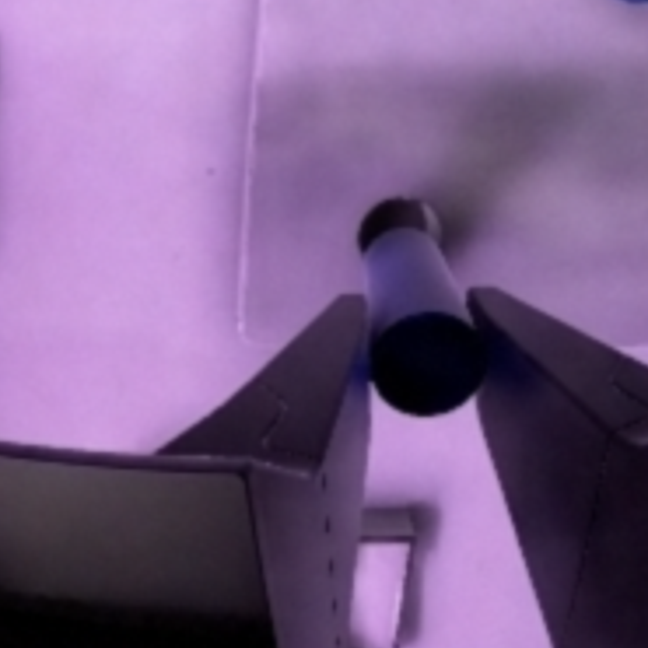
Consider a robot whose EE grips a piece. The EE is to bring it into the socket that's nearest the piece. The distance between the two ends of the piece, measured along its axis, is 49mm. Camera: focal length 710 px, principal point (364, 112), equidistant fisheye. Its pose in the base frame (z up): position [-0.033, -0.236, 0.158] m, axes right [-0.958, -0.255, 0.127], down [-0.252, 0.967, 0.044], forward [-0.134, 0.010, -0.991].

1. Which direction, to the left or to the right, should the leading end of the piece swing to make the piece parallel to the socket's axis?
left

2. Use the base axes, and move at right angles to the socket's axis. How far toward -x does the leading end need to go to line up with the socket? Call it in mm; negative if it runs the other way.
-1.5

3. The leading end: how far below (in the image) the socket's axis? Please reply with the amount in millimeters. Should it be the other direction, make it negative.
5.0

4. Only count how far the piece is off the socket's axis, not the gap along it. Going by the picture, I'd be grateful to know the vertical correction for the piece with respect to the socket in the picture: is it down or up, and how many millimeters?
Up, 5.0 mm

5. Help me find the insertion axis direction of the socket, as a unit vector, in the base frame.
[0.00, 0.00, -1.00]

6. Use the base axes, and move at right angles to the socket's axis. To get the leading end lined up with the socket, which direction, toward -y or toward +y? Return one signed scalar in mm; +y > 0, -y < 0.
-4.8

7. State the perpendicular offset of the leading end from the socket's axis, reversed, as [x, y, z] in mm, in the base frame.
[1.5, -4.8, 0.0]
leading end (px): (403, 265)
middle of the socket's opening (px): (400, 238)
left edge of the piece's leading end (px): (363, 265)
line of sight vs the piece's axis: 16 deg
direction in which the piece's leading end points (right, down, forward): [-0.01, -0.06, 1.00]
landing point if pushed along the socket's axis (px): (401, 262)
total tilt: 7 deg
